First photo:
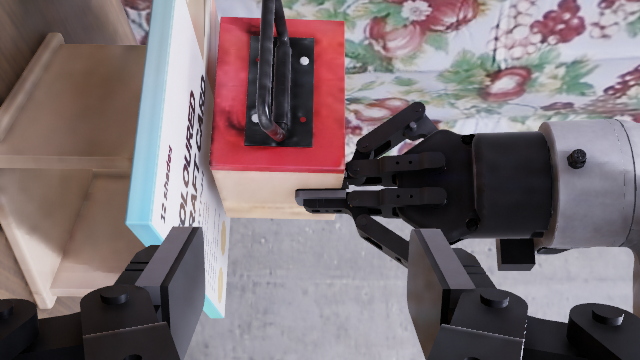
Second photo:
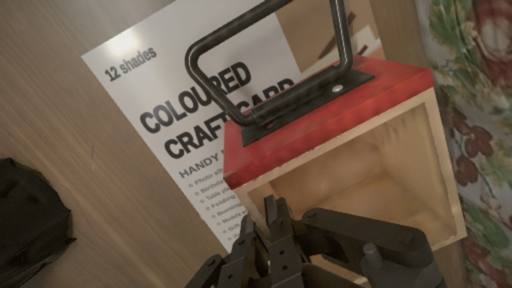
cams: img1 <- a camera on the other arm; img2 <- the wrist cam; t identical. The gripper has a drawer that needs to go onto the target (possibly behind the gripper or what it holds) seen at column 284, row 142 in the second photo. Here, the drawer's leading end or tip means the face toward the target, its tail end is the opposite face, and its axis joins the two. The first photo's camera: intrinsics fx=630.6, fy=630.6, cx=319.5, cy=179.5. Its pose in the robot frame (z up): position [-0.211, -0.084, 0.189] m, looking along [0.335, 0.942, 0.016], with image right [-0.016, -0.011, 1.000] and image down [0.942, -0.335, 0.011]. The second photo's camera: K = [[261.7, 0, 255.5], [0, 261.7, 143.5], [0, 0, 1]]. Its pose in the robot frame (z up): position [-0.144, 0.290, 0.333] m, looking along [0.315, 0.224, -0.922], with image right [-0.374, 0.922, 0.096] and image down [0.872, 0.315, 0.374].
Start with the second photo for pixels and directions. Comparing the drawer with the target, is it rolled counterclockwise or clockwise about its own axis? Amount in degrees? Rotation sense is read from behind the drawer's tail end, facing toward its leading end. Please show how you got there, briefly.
Across its leading end, its midline runs from (257, 176) to (372, 117)
Matched to the target, that would run from (257, 175) to (373, 118)
So it's rolled about 1° counterclockwise
Answer: 1 deg counterclockwise

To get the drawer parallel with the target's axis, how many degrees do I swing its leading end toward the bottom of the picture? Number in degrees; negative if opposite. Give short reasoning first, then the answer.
Leading end at (313, 147)
50 mm back along its center line: (334, 175)
If it were straight, that would be at (334, 174)
The difference has a component of 1.5 px toward the bottom of the picture
At about 1.22 px/mm, that's 1.5 / 1.22 = 1.2 mm
Its tail end leans asin(1.2 / 50) = 1° that way, so its leading end points toward the top of the picture
Answer: 1

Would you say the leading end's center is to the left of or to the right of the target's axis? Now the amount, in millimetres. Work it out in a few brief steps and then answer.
Leading end at (313, 147), target at (284, 142)
Gap along the axis ≈ 7.4 mm
Pushed straight on, it lands at (311, 144)
Its miss has a component of 27.1 px right
Scale that way ≈ 1.06 px/mm
Offset = 27.1 / 1.06 = 25.6 mm
Answer: 25.6 mm right

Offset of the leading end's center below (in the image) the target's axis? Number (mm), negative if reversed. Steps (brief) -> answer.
Leading end at (313, 147), target at (284, 142)
Gap along the axis ≈ 7.4 mm
Pushed straight on, it lands at (311, 144)
Its miss has a component of 3.0 px toward the bottom of the picture
Scale that way ≈ 1.01 px/mm
Offset = 3.0 / 1.01 = 3.0 mm
Answer: 3.0
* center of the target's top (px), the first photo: (209, 142)
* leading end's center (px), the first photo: (223, 124)
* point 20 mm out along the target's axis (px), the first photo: (236, 142)
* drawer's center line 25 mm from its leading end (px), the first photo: (256, 125)
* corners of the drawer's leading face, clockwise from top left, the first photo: (220, 15), (234, 95), (226, 218), (208, 165)
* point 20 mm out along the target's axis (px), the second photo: (289, 151)
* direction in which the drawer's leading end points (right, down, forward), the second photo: [-0.10, -0.40, 0.91]
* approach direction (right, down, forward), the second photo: [-0.10, -0.37, 0.92]
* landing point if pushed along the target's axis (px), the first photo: (214, 124)

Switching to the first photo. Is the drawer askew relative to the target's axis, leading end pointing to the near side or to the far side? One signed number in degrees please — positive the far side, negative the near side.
-1

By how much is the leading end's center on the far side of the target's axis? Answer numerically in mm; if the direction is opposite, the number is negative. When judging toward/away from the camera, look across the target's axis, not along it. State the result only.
22.0

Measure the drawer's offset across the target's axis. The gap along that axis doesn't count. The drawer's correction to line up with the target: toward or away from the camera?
Toward
